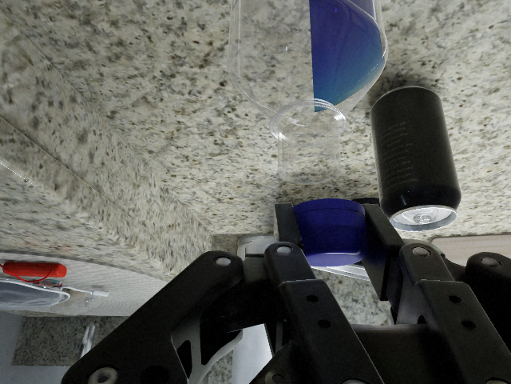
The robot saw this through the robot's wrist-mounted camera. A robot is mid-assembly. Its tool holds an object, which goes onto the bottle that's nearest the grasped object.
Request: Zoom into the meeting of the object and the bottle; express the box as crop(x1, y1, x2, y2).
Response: crop(240, 120, 420, 300)
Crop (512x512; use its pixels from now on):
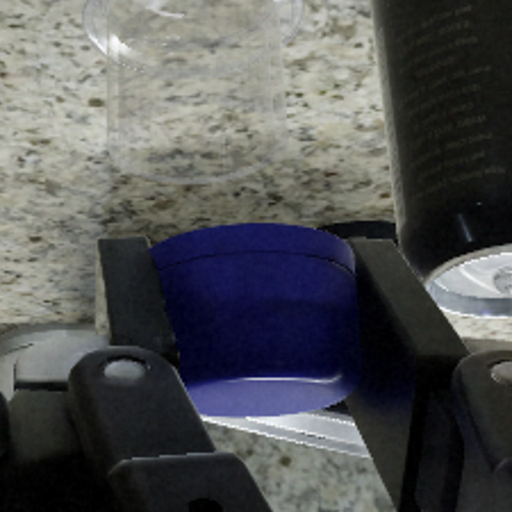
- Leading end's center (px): (244, 260)
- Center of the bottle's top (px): (196, 143)
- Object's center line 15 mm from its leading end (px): (250, 364)
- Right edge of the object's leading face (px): (352, 255)
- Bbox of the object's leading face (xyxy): [138, 221, 352, 293]
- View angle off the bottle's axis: 61°
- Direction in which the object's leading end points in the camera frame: [0.01, -0.92, 0.38]
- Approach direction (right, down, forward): [0.02, -0.90, 0.43]
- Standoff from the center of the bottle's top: 14.0 mm
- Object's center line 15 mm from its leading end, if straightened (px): (249, 362)
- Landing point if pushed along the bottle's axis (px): (239, 172)
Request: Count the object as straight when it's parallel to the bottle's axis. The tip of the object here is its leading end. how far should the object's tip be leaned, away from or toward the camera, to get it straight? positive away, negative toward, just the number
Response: +3°
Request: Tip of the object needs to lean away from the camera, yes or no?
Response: Yes
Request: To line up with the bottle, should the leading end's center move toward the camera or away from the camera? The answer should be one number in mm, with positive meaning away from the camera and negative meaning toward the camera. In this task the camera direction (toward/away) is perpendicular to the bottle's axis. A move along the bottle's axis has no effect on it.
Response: -9.6
